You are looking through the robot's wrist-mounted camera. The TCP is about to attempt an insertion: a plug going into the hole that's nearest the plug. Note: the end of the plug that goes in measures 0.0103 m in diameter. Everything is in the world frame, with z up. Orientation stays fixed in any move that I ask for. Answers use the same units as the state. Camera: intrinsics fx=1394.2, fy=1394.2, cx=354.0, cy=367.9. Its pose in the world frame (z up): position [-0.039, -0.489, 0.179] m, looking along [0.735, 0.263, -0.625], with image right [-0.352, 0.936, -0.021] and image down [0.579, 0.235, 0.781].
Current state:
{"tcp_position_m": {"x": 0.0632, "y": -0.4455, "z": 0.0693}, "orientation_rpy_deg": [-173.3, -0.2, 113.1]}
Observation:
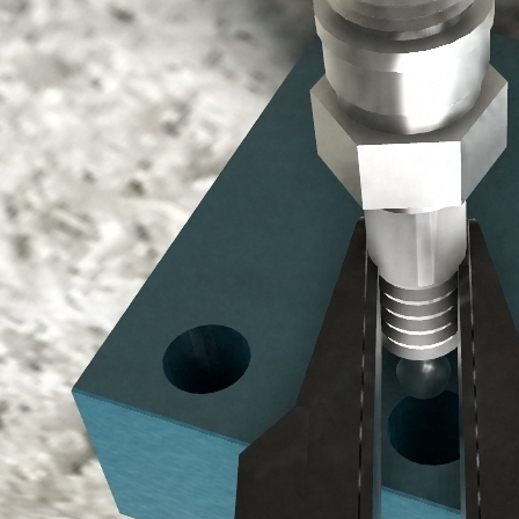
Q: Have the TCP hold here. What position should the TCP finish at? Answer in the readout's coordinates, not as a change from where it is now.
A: {"x": 0.0632, "y": -0.4455, "z": 0.0693}

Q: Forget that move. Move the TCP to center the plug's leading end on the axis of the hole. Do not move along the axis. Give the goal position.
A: {"x": 0.0628, "y": -0.4446, "z": 0.0740}
